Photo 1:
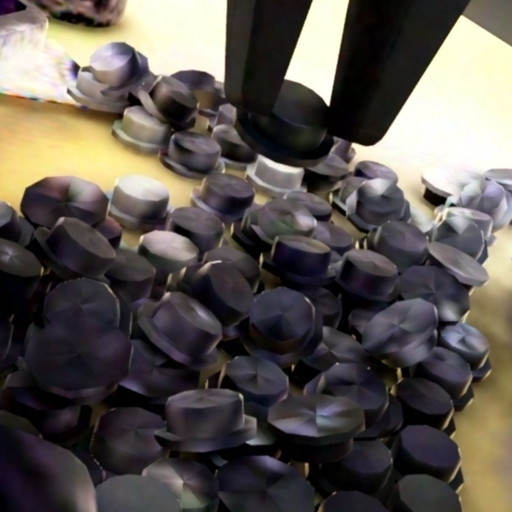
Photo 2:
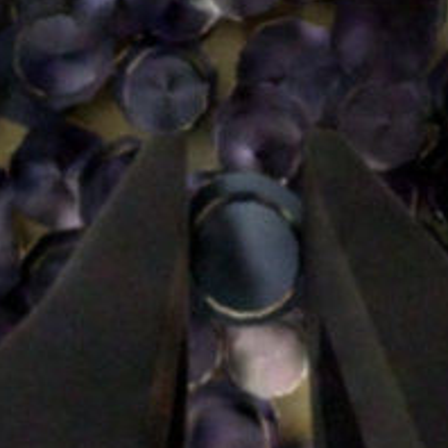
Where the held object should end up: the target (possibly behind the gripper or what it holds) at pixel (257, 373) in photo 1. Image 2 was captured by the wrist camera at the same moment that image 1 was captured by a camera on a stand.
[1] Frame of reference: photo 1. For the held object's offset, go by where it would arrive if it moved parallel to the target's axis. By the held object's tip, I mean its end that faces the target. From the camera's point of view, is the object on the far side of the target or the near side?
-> The far side
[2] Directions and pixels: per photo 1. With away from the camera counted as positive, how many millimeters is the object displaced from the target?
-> 2 mm
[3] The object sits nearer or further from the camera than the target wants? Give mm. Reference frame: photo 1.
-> Further, 2 mm.
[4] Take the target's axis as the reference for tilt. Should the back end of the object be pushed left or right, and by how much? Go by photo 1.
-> Left, 6°
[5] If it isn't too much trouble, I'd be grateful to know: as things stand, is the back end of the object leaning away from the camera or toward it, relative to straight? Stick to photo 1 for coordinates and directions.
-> Toward
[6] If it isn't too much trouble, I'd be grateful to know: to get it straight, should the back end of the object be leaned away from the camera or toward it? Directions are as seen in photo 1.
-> Away
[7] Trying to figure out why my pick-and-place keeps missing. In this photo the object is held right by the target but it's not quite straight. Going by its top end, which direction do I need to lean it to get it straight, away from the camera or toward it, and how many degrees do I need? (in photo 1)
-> Away from the camera, 12°
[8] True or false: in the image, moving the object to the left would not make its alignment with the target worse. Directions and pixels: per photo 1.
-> False
